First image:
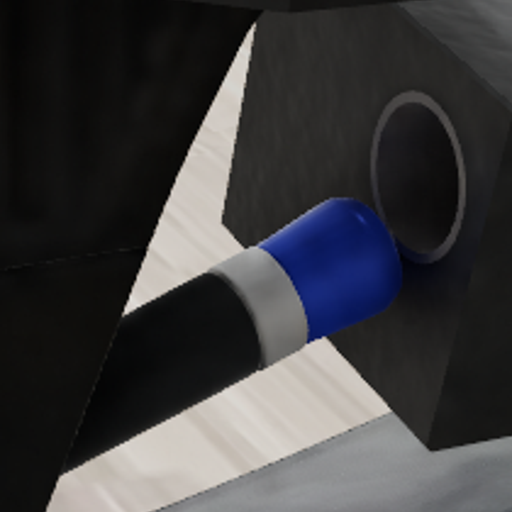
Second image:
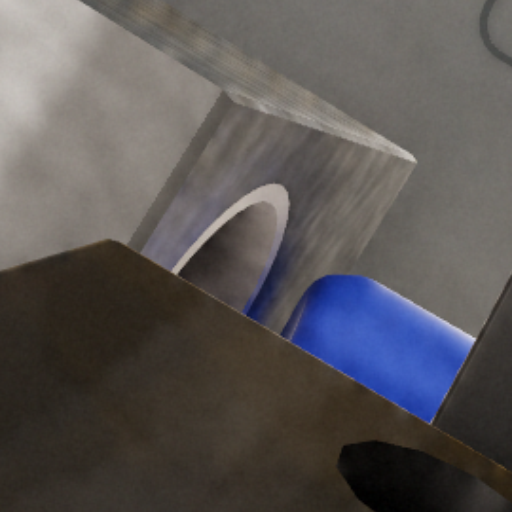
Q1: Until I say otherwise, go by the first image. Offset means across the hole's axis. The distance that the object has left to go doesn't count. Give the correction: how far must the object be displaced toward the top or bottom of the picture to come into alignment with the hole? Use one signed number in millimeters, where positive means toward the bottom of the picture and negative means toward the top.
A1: -5.7 mm
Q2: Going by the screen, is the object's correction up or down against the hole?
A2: The correction is up on the screen.
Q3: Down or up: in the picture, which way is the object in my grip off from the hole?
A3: down
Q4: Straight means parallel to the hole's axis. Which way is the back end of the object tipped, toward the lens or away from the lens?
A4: Away from the lens
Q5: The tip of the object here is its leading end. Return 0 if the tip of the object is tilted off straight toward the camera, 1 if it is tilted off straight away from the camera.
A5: 0
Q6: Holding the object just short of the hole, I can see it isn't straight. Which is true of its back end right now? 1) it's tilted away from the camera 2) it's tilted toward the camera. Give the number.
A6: 1
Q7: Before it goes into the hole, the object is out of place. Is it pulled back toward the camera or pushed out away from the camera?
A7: Pushed out
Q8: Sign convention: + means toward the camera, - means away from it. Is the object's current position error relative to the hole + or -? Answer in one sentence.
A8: The error is -.
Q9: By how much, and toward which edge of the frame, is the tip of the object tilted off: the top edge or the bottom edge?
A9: 18.0° toward the top edge
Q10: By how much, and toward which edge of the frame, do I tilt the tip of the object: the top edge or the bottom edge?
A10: 18.0° toward the bottom edge
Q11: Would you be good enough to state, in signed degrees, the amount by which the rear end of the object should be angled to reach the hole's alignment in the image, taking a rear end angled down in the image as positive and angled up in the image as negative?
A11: -18.0°
